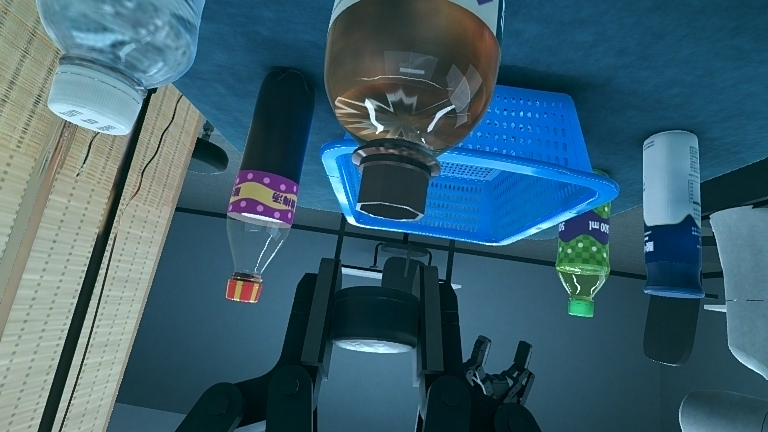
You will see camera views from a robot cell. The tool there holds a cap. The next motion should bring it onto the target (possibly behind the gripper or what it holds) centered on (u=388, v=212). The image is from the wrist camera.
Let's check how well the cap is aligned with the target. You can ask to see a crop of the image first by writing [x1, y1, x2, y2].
[300, 150, 520, 370]
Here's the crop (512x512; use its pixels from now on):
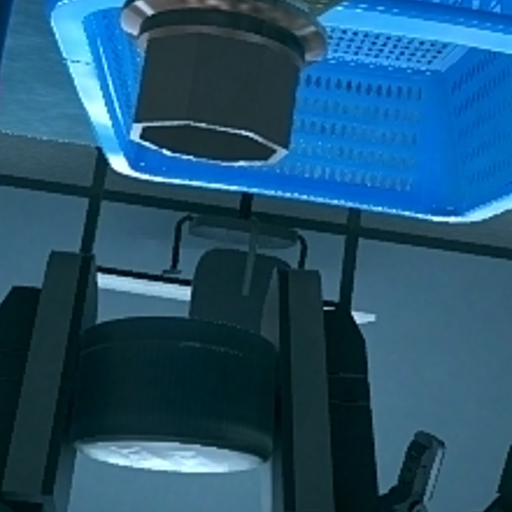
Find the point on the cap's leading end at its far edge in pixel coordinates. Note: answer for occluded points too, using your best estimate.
[176, 370]
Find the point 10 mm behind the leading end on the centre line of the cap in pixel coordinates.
[173, 412]
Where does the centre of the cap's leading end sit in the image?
[178, 345]
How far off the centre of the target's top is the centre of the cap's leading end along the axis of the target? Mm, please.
29.6 mm
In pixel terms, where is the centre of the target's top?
[206, 144]
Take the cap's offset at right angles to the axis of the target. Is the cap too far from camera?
Yes
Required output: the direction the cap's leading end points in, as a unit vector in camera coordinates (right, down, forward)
[0.07, -0.88, 0.47]
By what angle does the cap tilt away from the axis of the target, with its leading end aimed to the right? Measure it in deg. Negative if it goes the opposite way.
-4
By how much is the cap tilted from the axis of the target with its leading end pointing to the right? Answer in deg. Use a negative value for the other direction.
-4
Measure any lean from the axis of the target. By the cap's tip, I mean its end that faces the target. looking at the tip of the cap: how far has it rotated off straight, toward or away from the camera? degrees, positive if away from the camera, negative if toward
+15°
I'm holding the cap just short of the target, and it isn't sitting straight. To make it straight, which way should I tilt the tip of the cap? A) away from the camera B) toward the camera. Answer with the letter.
B
